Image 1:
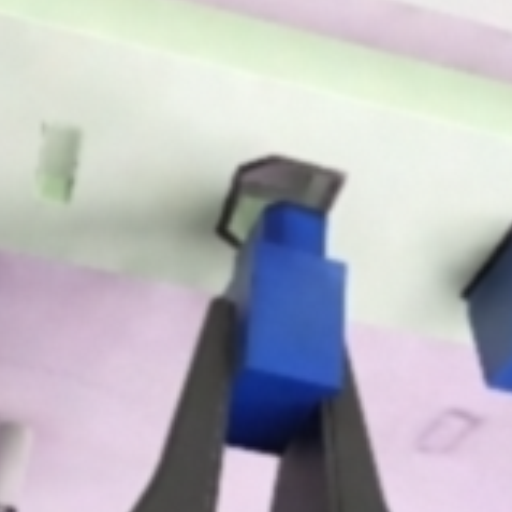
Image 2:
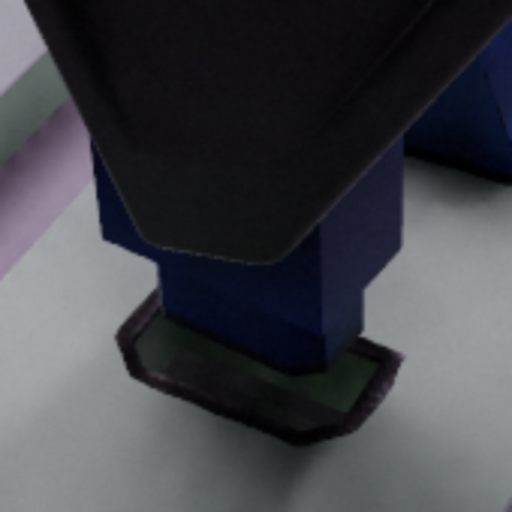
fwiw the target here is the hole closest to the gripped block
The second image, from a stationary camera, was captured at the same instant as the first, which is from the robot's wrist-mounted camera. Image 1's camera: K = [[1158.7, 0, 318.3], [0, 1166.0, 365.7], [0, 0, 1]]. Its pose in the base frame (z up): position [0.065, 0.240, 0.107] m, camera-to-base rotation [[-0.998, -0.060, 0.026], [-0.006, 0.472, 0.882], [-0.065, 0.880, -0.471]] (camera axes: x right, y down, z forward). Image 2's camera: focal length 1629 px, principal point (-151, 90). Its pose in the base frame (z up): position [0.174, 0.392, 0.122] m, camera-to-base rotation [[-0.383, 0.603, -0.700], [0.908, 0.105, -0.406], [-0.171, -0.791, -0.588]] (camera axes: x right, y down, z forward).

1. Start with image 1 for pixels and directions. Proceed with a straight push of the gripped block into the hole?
Not yet. Turn the gripped block 6° anticlockwise, as seen from its tail end. Then guide it straight in.

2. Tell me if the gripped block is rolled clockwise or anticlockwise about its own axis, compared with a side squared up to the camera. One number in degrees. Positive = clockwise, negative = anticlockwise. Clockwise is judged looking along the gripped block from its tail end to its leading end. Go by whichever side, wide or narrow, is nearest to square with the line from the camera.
17
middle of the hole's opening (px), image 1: (275, 210)
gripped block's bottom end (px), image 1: (277, 238)
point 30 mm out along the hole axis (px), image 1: (255, 411)
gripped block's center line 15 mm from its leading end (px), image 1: (270, 335)
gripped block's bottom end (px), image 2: (252, 319)
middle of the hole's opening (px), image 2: (248, 358)
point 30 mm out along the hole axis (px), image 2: (237, 84)
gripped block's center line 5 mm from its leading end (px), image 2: (249, 276)
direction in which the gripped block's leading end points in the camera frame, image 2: [0.18, 0.80, 0.57]
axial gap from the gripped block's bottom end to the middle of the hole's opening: 4.3 mm
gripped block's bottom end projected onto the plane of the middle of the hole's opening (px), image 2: (253, 354)
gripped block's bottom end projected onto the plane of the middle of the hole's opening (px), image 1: (280, 212)
